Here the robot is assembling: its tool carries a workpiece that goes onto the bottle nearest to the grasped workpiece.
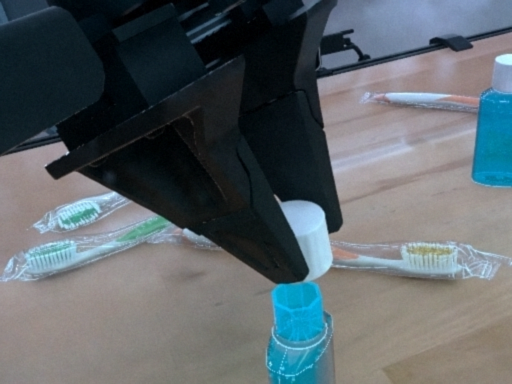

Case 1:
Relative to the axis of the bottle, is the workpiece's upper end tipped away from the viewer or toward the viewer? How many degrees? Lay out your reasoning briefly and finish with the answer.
If it were straight, the workpiece would be seen about 52° from end-on
It's seen about 53° from end-on
Its upper end leans 53 - 52 = 1° away from the viewer, so its bottom points toward the viewer
Answer: 1 degree away
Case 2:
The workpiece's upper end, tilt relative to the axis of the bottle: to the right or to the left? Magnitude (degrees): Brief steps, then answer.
Bottom at (298, 262)
10 mm back along its center line: (294, 238)
If it were straight, that would be at (296, 238)
The difference has a component of 2.6 px to the left
At about 3.03 px/mm, that's 2.6 / 3.03 = 0.9 mm
Its upper end leans asin(0.9 / 10) = 5° that way, so its bottom points to the right
Answer: 5 degrees left
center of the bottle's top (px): (296, 294)
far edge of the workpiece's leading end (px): (297, 242)
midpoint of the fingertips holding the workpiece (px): (308, 256)
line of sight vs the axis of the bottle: 49 degrees
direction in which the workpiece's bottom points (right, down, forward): [0.19, 0.85, 0.49]
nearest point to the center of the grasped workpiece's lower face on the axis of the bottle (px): (293, 262)
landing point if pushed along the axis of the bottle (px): (301, 294)
